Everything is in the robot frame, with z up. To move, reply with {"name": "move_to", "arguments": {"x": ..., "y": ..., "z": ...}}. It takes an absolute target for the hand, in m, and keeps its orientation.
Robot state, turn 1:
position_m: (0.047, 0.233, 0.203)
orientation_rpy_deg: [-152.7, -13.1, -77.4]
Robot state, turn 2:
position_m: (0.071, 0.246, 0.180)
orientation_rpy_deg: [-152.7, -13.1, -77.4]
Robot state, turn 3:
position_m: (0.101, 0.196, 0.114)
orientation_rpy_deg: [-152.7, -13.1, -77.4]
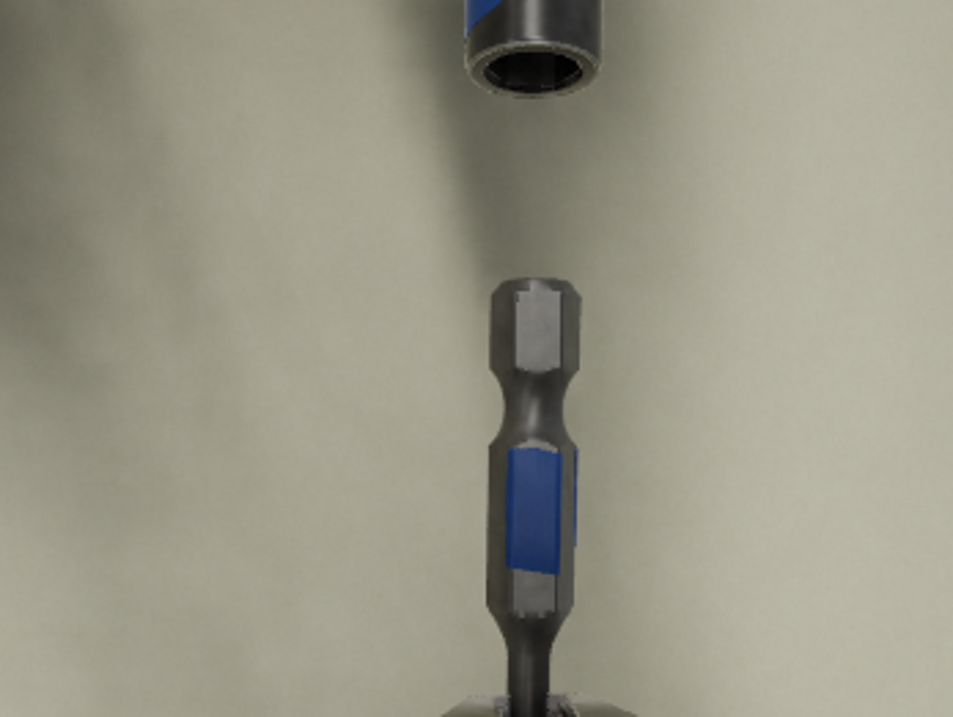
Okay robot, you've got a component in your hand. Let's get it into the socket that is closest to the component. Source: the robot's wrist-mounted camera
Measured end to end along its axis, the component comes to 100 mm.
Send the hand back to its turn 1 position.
{"name": "move_to", "arguments": {"x": 0.047, "y": 0.233, "z": 0.203}}
